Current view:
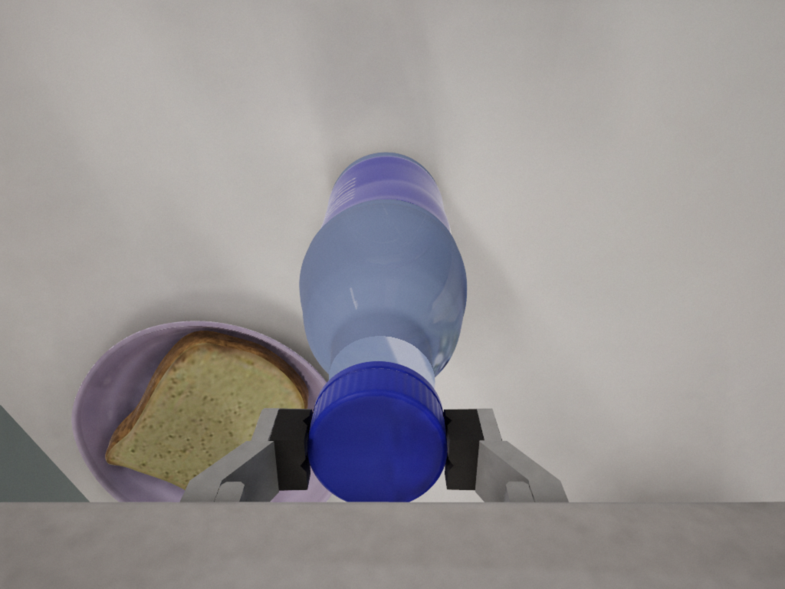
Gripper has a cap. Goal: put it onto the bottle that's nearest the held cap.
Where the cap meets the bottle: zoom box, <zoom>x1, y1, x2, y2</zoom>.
<zoom>240, 240, 500, 500</zoom>
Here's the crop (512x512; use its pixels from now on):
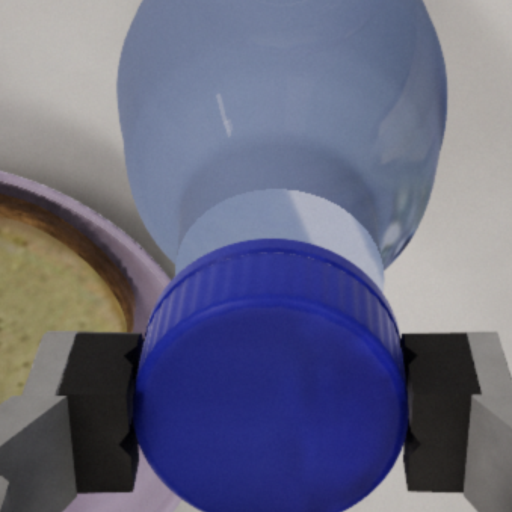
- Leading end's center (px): [272, 352]
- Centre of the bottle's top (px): [280, 279]
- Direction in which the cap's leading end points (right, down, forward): [0.00, -0.32, 0.95]
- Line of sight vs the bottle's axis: 33.9°
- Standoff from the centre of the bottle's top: 10.7 mm
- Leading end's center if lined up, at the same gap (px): [280, 318]
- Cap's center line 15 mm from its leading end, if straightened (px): [271, 417]
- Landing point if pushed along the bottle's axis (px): [273, 312]
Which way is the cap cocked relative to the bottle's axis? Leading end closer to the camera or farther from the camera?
Farther
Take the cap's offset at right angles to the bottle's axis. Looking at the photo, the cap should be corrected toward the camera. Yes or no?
Yes
